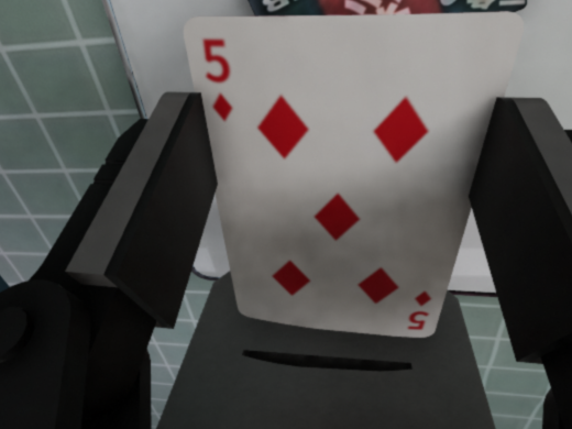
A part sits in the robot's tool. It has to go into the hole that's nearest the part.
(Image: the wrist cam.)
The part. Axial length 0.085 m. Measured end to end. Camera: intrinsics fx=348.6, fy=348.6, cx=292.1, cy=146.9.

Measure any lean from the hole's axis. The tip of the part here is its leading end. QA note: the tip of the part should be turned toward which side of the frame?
Right
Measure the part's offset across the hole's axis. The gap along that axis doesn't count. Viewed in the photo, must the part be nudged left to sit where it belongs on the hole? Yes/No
Yes
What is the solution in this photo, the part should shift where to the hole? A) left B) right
A
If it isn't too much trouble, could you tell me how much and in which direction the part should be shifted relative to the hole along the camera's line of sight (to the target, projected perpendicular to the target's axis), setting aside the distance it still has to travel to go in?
5.2 mm away from the camera
